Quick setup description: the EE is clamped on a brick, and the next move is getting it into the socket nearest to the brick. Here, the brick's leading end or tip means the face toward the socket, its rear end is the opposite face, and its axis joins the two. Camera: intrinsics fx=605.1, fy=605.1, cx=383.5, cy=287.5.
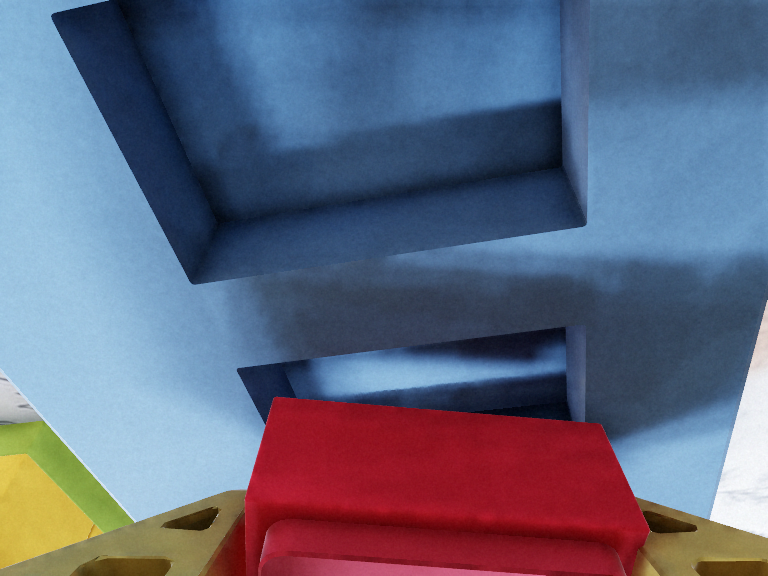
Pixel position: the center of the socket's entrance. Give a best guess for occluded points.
(422, 421)

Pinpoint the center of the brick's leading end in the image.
(425, 489)

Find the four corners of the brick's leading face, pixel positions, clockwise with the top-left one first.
(273, 395), (602, 422), (554, 569), (272, 548)

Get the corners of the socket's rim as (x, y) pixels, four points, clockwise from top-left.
(235, 368), (586, 324), (584, 468), (301, 494)

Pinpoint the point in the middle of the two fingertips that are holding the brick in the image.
(424, 516)

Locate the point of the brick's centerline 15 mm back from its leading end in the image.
(430, 574)

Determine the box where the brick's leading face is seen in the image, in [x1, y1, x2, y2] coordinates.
[272, 395, 602, 569]

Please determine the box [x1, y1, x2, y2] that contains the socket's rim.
[235, 324, 586, 494]

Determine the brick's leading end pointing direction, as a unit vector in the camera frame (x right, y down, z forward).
[0.02, -0.46, 0.89]

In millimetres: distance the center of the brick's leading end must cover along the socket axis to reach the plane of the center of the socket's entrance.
8 mm

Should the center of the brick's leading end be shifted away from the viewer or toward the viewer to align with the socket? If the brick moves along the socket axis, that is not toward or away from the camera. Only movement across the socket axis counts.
Toward

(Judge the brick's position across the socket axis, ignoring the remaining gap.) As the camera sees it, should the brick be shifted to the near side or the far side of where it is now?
the near side

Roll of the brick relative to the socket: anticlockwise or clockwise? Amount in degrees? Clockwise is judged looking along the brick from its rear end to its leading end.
Clockwise, 17°

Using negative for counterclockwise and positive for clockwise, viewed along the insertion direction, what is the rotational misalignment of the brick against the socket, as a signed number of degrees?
+17°

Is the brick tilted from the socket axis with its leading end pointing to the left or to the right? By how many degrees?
Left, 1°

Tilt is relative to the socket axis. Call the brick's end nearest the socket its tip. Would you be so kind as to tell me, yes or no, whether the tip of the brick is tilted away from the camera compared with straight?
Yes

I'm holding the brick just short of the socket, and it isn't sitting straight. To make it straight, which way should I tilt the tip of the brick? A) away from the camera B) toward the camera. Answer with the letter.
B

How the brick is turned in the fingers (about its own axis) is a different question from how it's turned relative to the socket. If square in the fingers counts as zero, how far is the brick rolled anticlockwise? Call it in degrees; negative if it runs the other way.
-6
